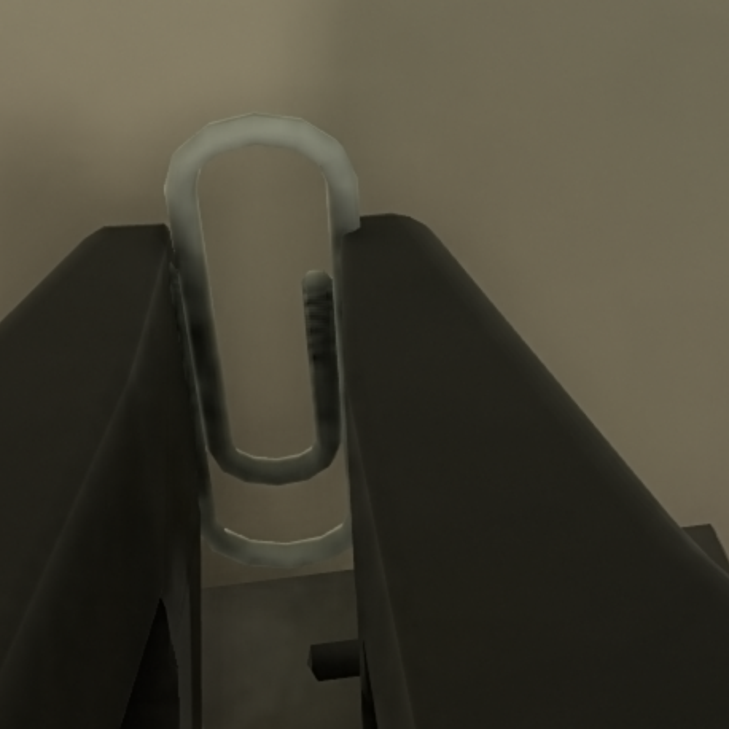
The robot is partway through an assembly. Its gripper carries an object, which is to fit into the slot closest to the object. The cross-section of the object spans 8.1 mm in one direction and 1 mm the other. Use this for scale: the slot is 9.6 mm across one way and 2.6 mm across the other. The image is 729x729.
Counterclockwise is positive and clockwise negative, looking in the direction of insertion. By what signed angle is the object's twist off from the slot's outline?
-7°
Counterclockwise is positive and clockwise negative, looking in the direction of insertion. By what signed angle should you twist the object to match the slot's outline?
+7°
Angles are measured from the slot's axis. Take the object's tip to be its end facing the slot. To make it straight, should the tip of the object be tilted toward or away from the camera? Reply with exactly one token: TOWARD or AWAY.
TOWARD
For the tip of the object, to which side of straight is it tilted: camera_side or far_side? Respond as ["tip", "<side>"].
["tip", "far_side"]
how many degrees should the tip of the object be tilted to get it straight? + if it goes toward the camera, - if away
+19°
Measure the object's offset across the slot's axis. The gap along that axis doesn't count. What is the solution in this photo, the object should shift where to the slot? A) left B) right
B
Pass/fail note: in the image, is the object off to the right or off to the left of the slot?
Off to the left
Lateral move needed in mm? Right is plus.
5.3 mm
